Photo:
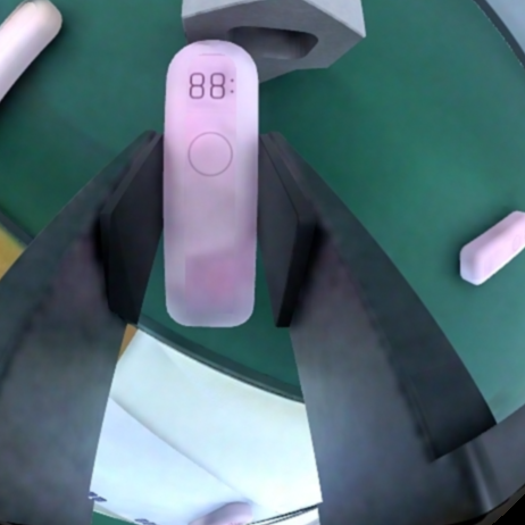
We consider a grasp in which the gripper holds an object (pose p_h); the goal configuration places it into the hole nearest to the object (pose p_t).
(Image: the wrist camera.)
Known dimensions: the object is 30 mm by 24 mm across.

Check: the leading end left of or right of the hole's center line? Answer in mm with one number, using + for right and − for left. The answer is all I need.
-19.8
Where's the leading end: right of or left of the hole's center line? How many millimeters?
Left, 19.8 mm
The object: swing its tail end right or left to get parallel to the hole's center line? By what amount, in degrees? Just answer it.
Left, 1°
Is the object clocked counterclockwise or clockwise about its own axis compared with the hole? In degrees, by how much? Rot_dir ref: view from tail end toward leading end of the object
Counterclockwise, 1°
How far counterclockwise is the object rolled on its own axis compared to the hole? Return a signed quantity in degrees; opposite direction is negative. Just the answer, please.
+1
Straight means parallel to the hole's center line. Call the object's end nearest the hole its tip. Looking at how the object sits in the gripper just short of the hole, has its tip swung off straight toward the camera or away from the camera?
Its tip has swung 2° away from the camera.
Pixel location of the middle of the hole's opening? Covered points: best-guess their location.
(269,44)
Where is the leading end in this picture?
(213,48)
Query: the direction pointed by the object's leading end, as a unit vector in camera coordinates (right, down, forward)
[0.01, -1.00, -0.07]
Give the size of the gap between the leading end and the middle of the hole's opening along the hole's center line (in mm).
2.1 mm
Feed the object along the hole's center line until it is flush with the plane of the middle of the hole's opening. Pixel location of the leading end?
(213,43)
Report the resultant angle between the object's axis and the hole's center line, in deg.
2°
